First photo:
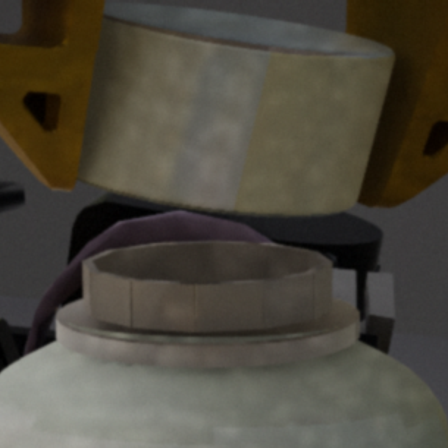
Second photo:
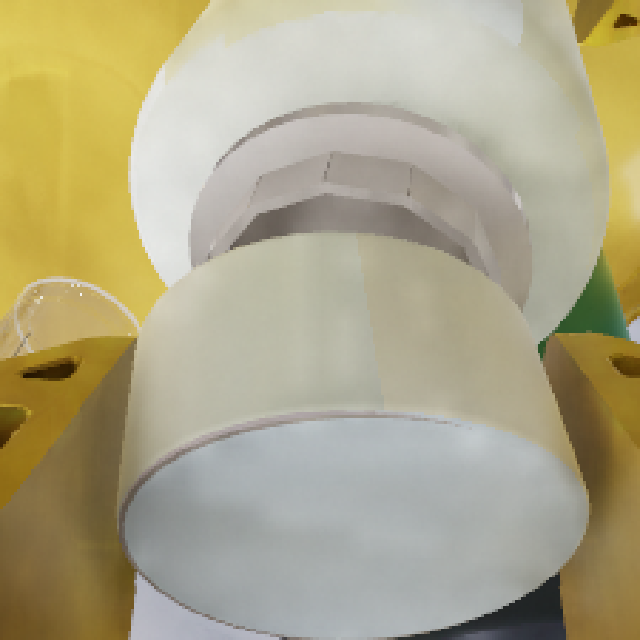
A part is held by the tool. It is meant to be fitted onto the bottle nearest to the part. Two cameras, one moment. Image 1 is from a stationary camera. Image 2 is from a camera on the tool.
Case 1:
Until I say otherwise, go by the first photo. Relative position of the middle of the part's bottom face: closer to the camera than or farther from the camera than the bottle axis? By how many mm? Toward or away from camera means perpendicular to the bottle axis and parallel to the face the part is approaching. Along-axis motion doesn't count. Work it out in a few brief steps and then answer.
The first photo: leading end at (203, 186), bottle at (204, 261)
The second photo: leading end at (334, 372), bottle at (346, 311)
Let g be the gap along the axis, d the offset away from the first photo's camera, and s the offset to the right in the first photo
s ≈ 0.0 mm
In the first photo it looks 10.9 mm out along the axis: 0.98 g + 0.18 d = 10.9
In the second photo it looks 6.9 mm out along the axis: 0.65 g - 0.76 d + 0.1 s = 6.9
Solving: g = 11.1 mm, d = 0.4 mm
Answer: 0.4 mm farther
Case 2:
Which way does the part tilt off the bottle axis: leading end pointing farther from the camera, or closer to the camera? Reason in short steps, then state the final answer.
If it were straight, the part would be seen about 82° from end-on
It's seen about 80° from end-on
Its tail end leans 82 - 80 = 2° closer to the camera, so its leading end points farther from the camera
Answer: farther
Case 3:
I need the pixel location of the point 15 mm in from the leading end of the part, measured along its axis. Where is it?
(221, 83)
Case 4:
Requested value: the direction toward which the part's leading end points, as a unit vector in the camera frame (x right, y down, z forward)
[-0.14, 0.95, 0.27]
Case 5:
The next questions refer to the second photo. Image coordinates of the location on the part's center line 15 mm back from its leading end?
(337, 483)
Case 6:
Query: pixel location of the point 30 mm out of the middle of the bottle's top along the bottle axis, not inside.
(306, 507)
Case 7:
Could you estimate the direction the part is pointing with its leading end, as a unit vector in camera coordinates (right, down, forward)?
[-0.03, -0.53, 0.85]
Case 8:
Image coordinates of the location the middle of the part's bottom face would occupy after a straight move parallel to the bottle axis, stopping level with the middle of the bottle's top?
(346, 310)
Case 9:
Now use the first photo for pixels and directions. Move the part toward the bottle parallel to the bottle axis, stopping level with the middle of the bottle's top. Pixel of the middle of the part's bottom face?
(204, 261)
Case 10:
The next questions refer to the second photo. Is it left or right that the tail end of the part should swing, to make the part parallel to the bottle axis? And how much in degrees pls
9° left
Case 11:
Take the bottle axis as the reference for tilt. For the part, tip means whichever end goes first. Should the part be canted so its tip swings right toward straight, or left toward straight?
Right
